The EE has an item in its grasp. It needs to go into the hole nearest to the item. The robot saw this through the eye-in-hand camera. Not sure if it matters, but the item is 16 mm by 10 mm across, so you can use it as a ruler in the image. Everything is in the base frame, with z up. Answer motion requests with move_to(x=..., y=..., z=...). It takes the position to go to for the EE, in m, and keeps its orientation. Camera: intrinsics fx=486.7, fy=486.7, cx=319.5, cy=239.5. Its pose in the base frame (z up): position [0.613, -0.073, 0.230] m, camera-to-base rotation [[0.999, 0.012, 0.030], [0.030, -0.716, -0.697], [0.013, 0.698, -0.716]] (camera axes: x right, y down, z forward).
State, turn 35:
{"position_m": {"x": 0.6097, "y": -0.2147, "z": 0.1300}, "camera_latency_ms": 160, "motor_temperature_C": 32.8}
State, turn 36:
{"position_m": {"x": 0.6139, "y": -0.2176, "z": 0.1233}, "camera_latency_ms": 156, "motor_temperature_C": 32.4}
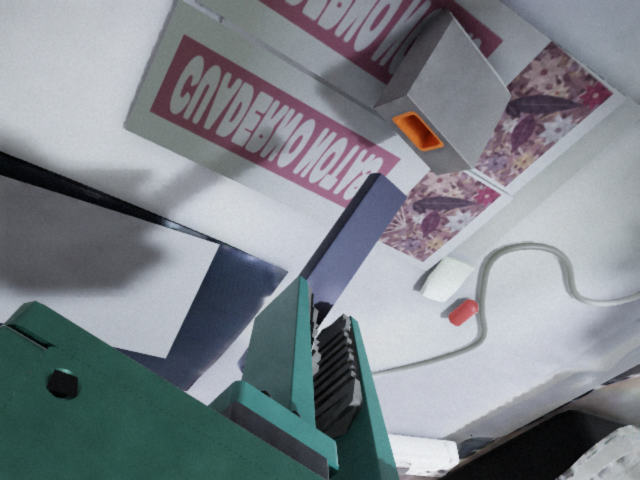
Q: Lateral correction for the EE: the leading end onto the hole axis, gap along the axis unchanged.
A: move_to(x=0.6132, y=-0.2196, z=0.1219)
